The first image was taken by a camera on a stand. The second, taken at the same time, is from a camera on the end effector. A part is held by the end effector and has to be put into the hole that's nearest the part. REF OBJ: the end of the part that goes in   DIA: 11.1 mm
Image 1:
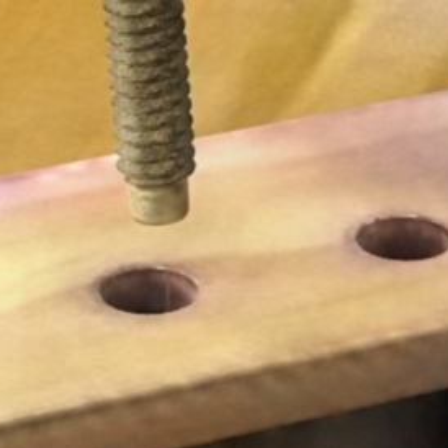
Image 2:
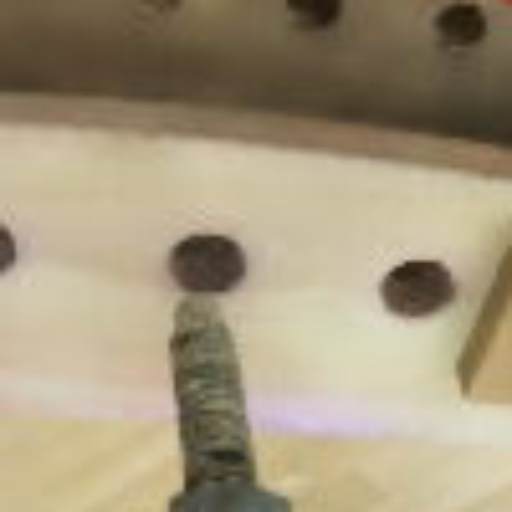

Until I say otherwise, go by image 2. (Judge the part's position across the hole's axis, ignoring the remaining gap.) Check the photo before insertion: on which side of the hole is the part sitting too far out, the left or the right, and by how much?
The left, 2.3 mm

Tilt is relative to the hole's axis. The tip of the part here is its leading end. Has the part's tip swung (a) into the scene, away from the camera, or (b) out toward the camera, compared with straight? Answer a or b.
b
